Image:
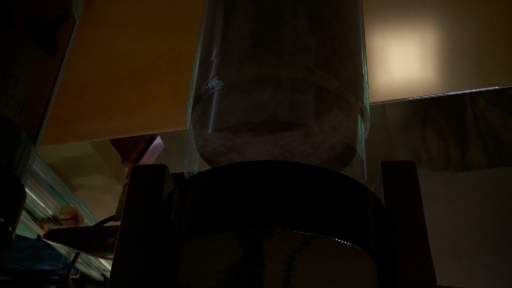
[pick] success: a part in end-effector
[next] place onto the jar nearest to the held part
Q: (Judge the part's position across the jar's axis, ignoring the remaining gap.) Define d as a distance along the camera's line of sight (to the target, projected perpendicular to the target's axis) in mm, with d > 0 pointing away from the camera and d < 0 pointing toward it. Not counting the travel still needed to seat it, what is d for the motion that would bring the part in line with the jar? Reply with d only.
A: 2.1
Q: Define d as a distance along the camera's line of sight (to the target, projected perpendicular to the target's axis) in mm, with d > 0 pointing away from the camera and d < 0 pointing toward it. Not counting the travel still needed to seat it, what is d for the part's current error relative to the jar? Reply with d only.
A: -2.1
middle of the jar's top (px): [275, 145]
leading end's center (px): [273, 222]
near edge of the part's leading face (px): [276, 158]
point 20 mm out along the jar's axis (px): [272, 224]
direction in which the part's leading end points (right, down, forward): [0.05, -0.81, 0.59]
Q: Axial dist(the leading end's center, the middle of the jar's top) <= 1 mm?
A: no
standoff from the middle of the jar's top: 20.4 mm
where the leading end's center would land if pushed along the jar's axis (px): [277, 139]
